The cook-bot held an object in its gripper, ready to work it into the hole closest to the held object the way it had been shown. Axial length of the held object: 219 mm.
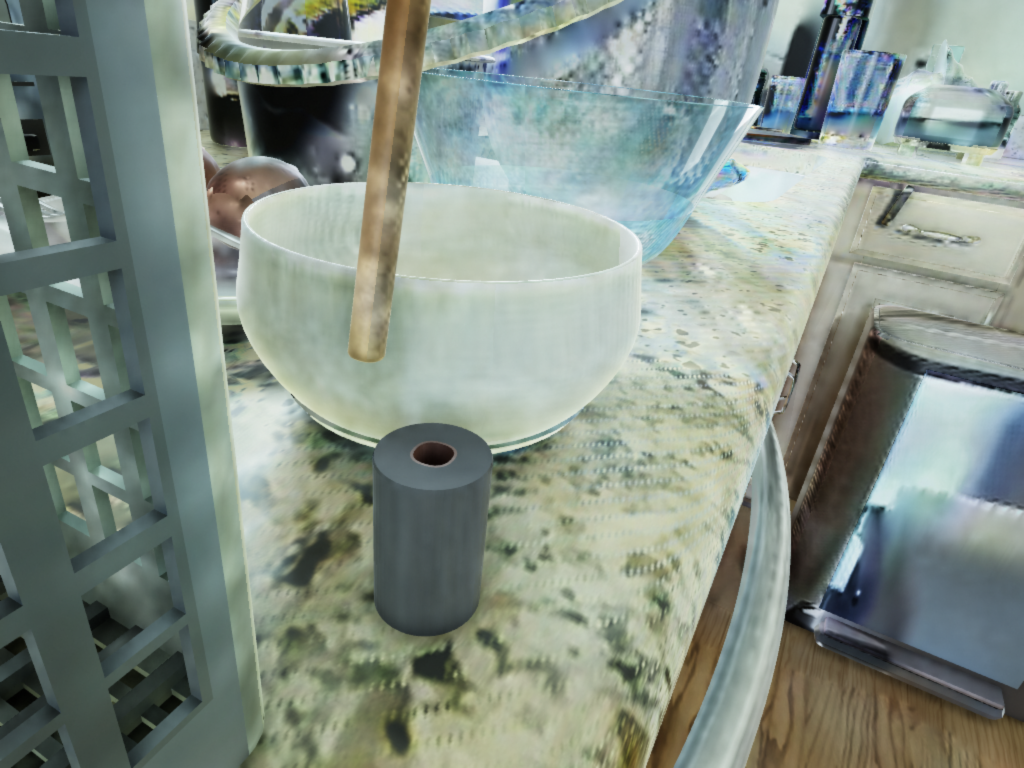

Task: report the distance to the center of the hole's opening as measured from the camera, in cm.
10.9 cm

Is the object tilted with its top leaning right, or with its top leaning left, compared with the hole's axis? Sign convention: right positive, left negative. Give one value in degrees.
7

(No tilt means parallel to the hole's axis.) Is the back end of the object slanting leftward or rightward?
It slants rightward.

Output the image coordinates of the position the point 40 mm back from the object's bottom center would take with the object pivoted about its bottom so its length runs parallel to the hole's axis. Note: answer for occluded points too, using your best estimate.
(361, 56)

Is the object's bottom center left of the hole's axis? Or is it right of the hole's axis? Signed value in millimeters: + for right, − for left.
-11.0

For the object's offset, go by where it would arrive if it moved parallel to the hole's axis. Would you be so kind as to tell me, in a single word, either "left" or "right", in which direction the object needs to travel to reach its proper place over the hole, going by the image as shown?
right

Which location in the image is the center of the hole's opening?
(433, 453)

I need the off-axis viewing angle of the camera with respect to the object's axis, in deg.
74°

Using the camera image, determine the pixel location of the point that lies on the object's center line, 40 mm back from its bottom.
(401, 67)

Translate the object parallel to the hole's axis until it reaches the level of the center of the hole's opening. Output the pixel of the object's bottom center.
(367, 472)

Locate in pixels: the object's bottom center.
(365, 359)

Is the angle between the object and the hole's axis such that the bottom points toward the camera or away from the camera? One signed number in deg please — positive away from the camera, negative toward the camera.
-10

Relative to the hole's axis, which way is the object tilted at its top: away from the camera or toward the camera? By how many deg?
Away, 10°

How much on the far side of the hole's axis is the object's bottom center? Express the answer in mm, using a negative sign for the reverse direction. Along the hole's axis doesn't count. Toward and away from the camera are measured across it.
-5.3

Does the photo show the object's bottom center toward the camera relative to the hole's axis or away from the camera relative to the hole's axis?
Toward

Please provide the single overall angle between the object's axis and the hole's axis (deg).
12°
